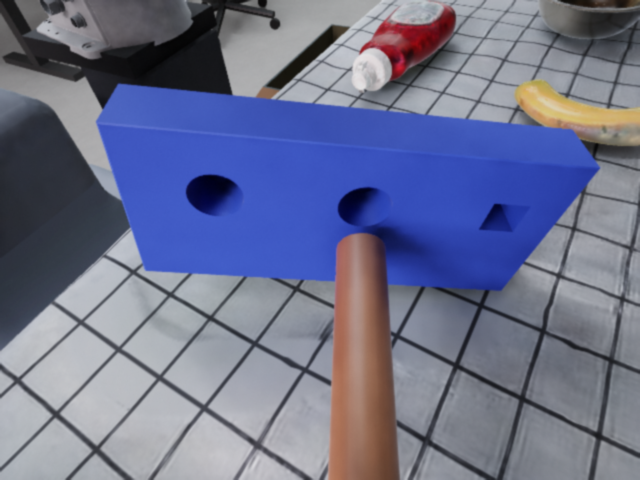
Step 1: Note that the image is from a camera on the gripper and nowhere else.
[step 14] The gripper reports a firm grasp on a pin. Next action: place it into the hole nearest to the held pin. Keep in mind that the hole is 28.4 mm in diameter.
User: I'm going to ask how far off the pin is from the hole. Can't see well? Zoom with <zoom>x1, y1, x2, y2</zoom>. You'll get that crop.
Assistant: <zoom>240, 110, 570, 440</zoom>
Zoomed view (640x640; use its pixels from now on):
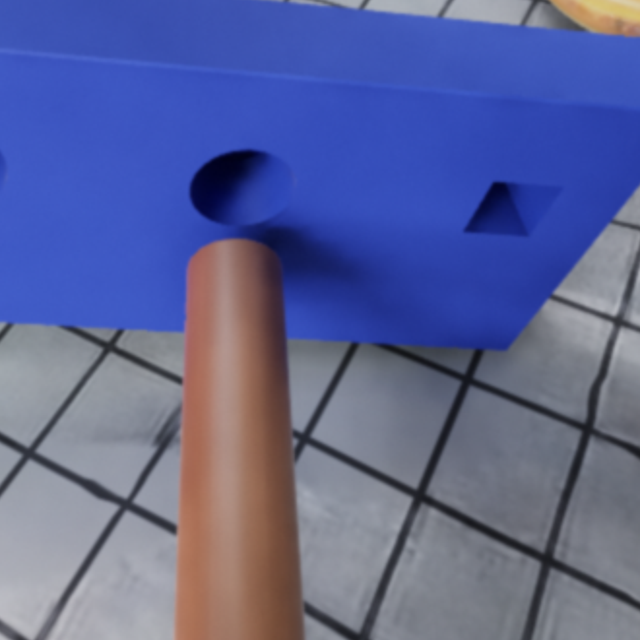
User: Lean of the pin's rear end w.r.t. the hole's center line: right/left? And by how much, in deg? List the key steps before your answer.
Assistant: Leading end at (234, 267)
50 mm back along its center line: (236, 431)
If it were straight, that would be at (252, 431)
The difference has a component of 15.4 px left
At about 4.29 px/mm, that's 15.4 / 4.29 = 3.6 mm
Its rear end leans asin(3.6 / 50) = 4° that way, so its leading end points right
=> 4° left
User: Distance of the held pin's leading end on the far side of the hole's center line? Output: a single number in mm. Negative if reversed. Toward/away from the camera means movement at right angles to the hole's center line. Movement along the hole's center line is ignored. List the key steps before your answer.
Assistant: Leading end at (234, 267), hole at (242, 189)
Gap along the axis ≈ 11.9 mm
Pushed straight in, it lands at (230, 235)
Its miss has a component of 43.5 px to the far side
Scale that way ≈ 2.49 px/mm
Offset = 43.5 / 2.49 = 17.5 mm
=> 17.5
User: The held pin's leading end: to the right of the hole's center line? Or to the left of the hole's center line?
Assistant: Left
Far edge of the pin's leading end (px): (238, 295)
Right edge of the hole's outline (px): (296, 183)
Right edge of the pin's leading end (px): (282, 264)
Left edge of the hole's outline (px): (189, 196)
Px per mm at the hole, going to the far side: 2.6
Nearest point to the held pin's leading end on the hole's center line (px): (246, 222)
